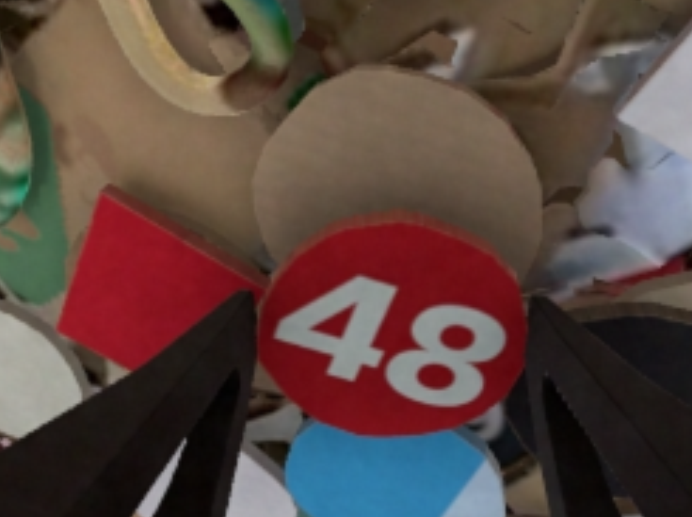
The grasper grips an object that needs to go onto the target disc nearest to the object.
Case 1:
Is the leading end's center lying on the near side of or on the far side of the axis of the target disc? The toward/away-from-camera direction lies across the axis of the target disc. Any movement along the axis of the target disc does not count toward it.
Far side

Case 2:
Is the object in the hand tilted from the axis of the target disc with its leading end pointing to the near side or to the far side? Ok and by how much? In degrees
2° to the far side

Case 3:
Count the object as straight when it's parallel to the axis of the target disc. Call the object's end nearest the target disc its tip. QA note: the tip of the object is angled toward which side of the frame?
Left

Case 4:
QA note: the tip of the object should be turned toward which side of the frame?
Right
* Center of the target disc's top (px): (395, 216)
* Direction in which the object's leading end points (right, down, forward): [0.03, -0.44, 0.90]
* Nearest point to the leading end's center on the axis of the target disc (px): (388, 238)
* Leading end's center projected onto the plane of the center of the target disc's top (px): (395, 303)
